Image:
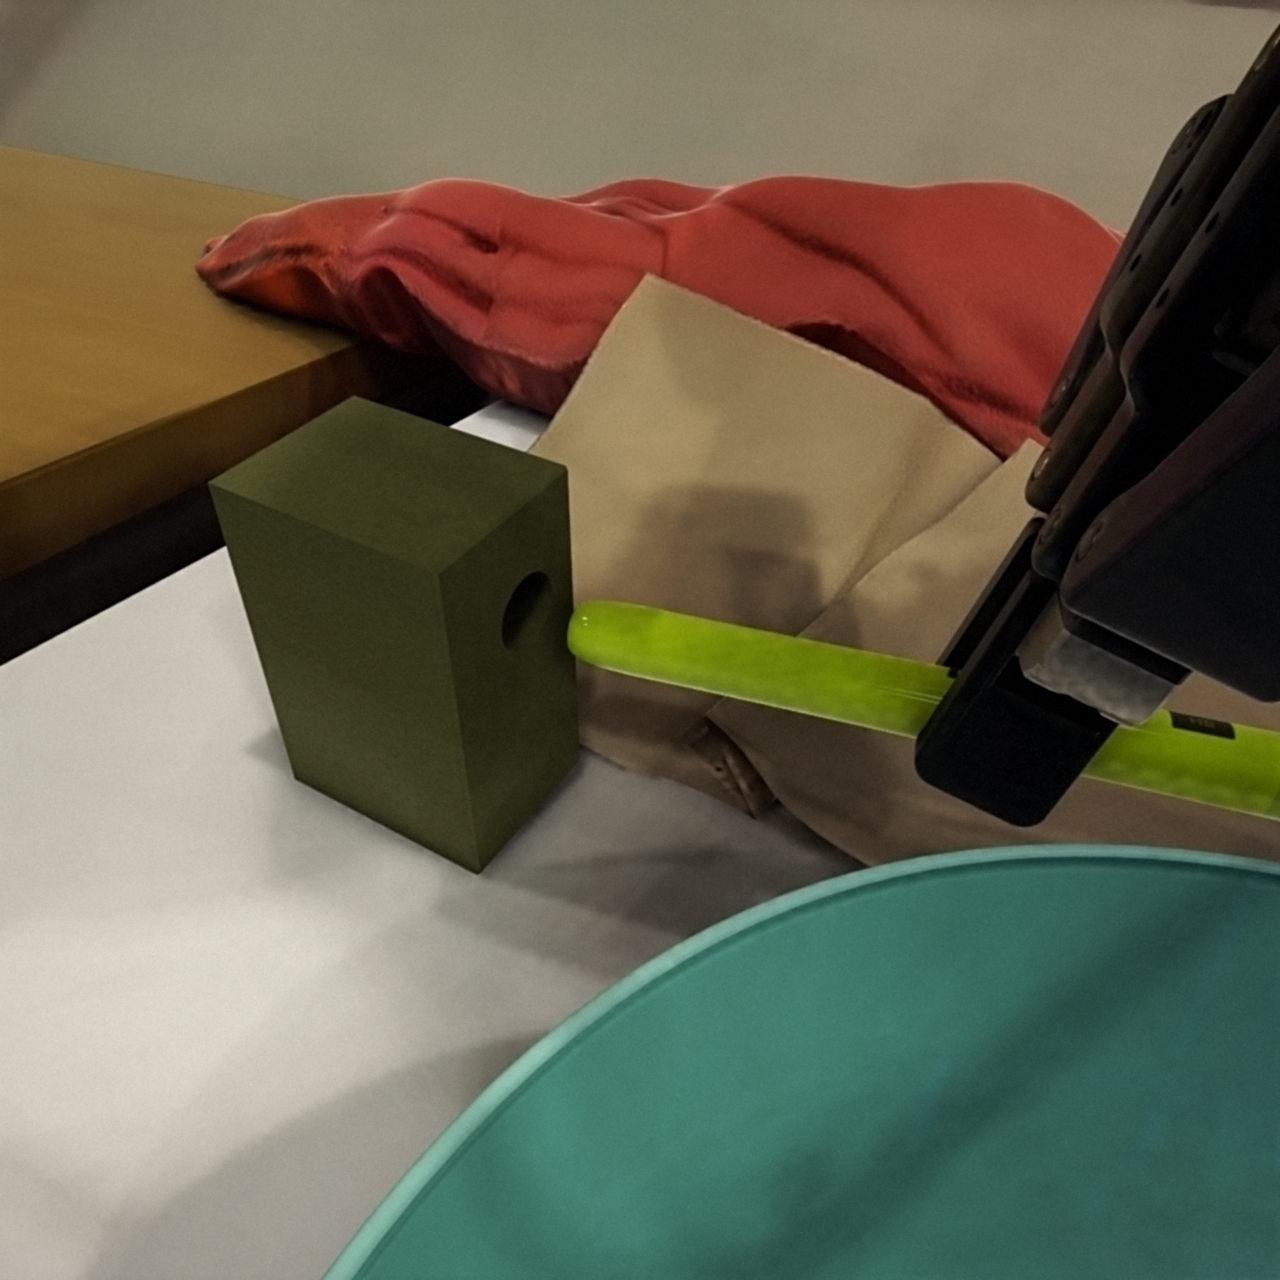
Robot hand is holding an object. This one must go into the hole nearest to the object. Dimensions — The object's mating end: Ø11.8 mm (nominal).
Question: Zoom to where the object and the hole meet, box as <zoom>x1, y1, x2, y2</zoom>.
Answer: <zoom>450, 460, 850, 860</zoom>
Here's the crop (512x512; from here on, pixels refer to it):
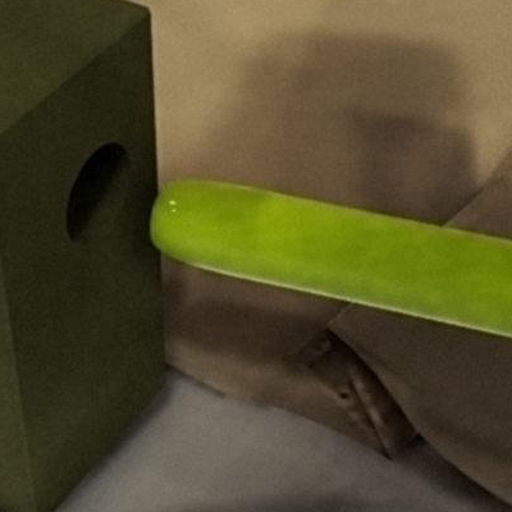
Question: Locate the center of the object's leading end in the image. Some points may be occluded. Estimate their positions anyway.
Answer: (157, 213)
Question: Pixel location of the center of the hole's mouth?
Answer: (99, 194)
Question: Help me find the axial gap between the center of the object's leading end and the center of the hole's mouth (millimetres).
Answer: 3.6 mm
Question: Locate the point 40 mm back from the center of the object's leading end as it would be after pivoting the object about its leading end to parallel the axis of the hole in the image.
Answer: (432, 323)
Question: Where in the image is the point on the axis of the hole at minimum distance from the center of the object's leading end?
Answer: (122, 204)
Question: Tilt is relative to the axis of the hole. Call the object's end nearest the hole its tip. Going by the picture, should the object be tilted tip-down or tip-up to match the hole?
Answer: tip-up
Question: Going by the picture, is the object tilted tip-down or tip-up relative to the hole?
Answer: tip-down
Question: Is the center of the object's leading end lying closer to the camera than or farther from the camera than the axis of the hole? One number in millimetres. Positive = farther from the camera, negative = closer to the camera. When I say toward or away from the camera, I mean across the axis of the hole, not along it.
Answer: 10.3
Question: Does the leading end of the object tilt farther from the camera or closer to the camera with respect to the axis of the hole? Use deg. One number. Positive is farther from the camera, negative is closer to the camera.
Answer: -11
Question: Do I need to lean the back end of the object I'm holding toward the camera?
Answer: Yes.
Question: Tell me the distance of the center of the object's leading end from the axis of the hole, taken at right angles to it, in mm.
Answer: 10.3 mm
